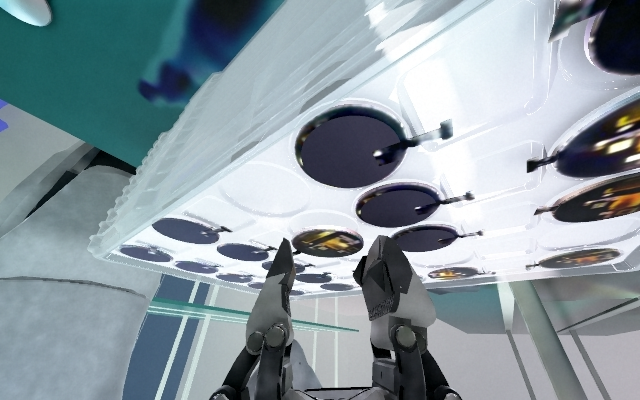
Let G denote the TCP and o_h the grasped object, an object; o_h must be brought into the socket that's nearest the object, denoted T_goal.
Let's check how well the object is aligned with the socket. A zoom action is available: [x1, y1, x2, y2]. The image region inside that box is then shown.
[250, 160, 420, 330]
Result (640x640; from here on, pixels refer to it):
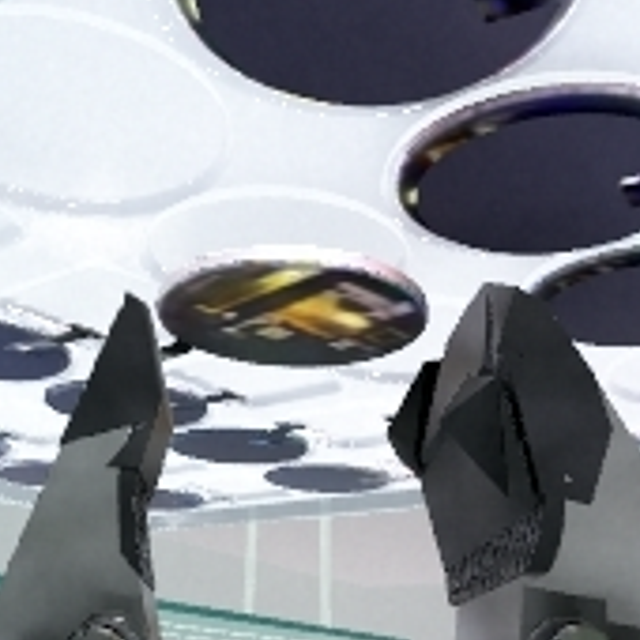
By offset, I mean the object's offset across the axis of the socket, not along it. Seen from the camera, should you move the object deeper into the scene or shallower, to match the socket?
Deeper
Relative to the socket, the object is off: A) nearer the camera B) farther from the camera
A
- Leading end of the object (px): (291, 305)
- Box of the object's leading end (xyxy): [157, 243, 427, 352]
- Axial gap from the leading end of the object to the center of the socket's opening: 10 mm
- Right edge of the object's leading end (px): (426, 310)
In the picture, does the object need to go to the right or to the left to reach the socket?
It needs to go to the left.
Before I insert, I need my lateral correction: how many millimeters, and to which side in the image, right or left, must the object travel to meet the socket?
3 mm, left
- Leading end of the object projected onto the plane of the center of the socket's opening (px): (292, 252)
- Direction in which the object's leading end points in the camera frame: [0.04, -0.83, 0.56]
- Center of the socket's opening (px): (274, 265)
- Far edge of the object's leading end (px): (288, 352)
